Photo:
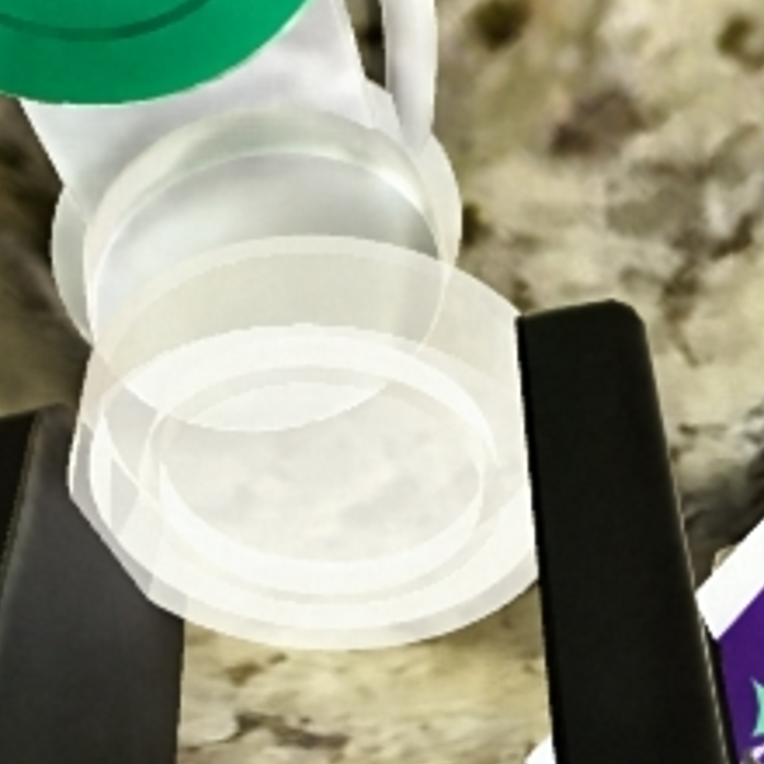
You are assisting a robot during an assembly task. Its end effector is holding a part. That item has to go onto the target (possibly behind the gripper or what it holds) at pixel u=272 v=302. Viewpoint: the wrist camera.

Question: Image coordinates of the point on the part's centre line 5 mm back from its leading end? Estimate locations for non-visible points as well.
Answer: (322,485)
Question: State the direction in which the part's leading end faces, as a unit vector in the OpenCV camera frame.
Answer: [0.02, -0.73, 0.68]
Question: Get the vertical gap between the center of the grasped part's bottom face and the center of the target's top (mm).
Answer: 12
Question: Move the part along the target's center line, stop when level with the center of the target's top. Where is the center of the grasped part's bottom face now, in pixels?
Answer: (300,323)
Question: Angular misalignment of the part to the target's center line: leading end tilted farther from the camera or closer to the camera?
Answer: closer
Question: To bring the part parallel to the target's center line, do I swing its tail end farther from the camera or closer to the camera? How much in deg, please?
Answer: 3° closer
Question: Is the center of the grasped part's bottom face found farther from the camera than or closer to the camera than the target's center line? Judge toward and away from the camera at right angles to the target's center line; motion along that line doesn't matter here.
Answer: farther
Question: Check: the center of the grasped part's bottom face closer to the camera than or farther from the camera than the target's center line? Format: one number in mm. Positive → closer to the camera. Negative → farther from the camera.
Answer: -2
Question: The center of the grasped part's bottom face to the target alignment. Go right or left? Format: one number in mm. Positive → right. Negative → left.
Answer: -2
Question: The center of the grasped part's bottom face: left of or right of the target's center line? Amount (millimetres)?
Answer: 2 mm right
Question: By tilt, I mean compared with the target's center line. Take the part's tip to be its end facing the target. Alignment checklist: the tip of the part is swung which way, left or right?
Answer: right
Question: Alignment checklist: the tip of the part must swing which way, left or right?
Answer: left
